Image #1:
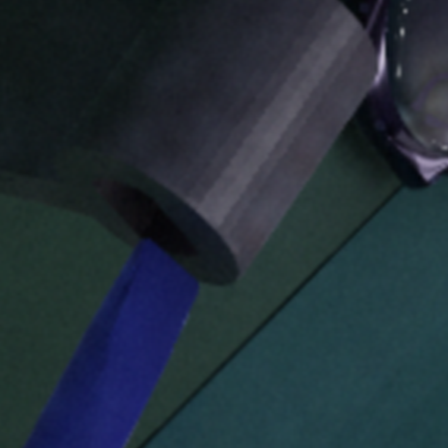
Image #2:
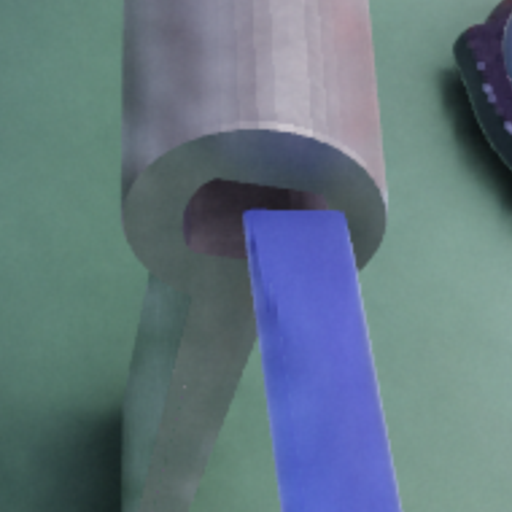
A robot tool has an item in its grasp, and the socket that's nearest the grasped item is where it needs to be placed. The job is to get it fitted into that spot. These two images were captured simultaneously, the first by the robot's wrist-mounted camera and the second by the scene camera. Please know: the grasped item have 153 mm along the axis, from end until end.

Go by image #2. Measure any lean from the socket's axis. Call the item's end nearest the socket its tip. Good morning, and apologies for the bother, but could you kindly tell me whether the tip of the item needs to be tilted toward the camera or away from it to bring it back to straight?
Toward

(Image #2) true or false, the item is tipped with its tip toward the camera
false

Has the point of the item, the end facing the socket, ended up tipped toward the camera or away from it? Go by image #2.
Away from it

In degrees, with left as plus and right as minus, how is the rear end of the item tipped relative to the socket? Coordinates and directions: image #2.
-4°

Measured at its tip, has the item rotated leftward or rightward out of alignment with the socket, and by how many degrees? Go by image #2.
Leftward, 4°

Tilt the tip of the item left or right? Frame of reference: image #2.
Right

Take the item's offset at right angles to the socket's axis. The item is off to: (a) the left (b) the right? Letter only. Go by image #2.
b

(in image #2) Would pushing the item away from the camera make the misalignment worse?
No
